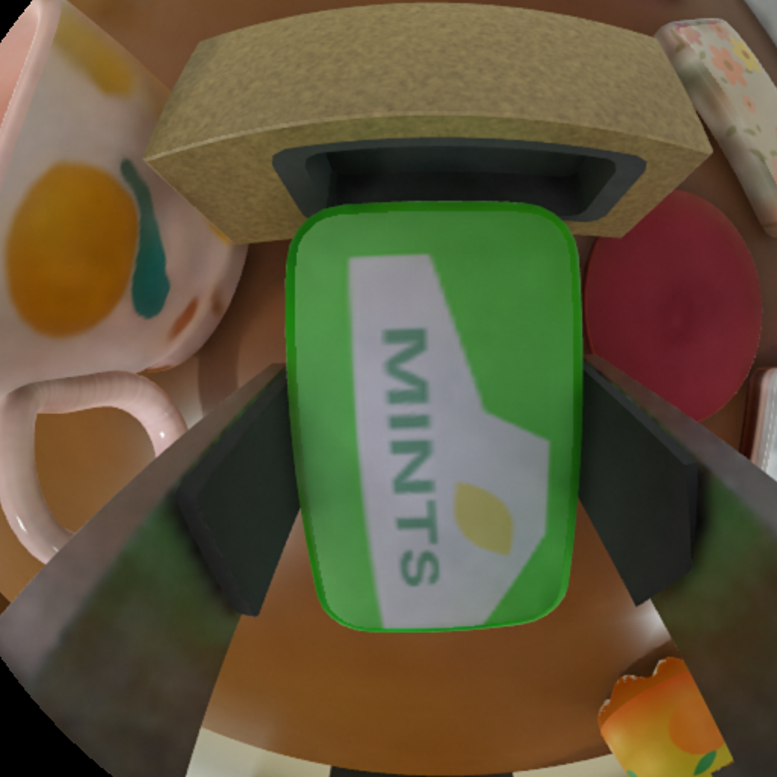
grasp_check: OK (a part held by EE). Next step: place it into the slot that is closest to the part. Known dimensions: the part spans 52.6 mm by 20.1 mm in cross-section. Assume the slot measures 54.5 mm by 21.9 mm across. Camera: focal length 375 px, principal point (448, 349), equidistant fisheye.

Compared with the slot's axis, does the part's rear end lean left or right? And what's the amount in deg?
left, 0.5°
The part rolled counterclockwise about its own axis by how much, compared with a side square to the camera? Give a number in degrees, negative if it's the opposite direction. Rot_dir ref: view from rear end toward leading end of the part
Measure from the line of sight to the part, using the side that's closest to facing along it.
-1.2
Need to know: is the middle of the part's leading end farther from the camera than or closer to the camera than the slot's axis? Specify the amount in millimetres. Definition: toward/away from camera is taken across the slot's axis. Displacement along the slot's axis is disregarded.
farther, 5.9 mm
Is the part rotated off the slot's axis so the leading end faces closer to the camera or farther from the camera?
closer
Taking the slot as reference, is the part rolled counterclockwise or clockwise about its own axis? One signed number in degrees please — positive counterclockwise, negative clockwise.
-0.4
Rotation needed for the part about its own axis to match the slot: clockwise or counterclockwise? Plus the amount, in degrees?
counterclockwise, 0.4°
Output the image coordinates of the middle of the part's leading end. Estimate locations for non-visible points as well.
(431, 213)
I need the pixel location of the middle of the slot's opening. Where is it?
(462, 183)
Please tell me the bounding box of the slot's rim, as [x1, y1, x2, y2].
[299, 155, 623, 217]
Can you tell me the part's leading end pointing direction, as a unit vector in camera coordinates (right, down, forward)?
[-0.02, -1.00, -0.02]
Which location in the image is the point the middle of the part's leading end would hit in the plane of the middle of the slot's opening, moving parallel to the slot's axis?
(431, 200)
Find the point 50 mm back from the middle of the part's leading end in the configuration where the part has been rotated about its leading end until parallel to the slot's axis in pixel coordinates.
(438, 483)
